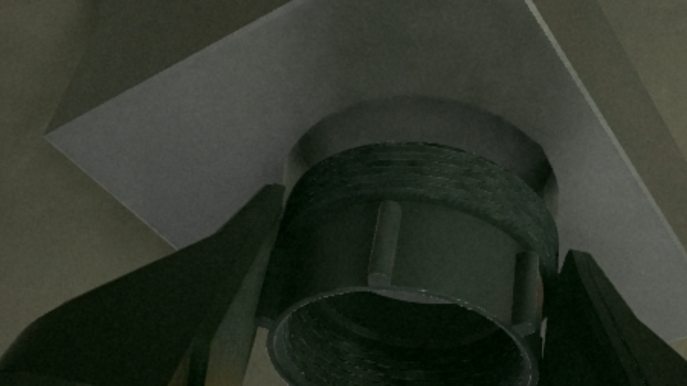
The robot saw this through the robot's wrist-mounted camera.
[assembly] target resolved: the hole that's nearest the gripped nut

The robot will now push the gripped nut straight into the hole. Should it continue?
Not yet. Swing the gripped nut's rear end 3° nearer to the camera, pivoting on its leading end. Move the gripped nut 5 mm further from the camera. Then push it straight in.

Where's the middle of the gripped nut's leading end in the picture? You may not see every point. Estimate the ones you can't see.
(419, 234)

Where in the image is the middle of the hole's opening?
(420, 203)

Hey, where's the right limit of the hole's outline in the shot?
(560, 217)

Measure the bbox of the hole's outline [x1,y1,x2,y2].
[282, 92, 559, 291]

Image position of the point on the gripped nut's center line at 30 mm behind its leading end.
(401, 358)

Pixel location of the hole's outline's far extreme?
(411, 290)

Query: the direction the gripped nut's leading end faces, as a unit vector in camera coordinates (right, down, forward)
[0.12, -0.80, 0.59]

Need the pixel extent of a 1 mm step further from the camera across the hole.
3.2

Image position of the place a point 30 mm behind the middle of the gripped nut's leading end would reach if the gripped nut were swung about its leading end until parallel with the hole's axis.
(407, 353)

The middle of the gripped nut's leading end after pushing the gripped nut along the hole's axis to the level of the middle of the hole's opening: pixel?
(424, 186)
